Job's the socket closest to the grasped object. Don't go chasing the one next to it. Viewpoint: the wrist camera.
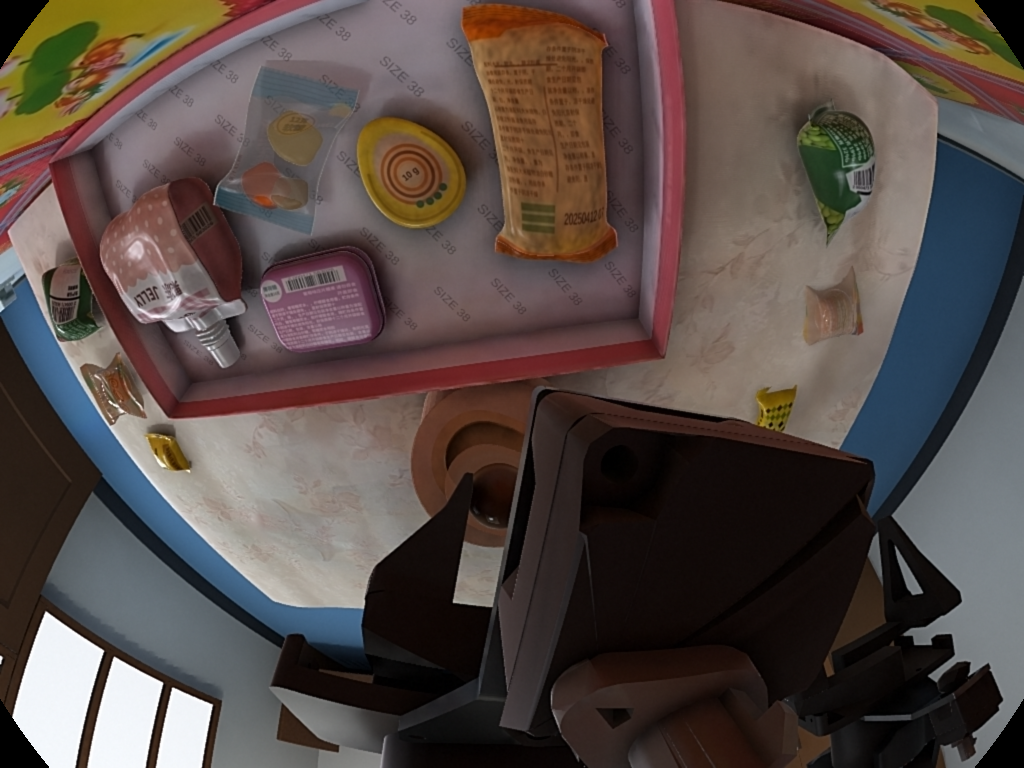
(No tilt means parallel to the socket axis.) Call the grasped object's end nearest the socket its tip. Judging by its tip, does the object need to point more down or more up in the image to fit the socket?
down
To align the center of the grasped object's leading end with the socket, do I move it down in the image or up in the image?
Up
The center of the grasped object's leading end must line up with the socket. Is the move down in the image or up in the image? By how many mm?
Up, 6.3 mm
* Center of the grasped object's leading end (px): (503, 490)
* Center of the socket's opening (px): (498, 466)
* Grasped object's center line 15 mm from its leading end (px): (505, 504)
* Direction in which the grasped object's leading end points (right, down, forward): [-0.08, -0.10, 0.99]
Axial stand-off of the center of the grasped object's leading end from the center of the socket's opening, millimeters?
Hard to tell when looking along the axis: probably 9 to 30 mm. A look from the side would help.
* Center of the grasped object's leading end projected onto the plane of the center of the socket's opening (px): (499, 479)
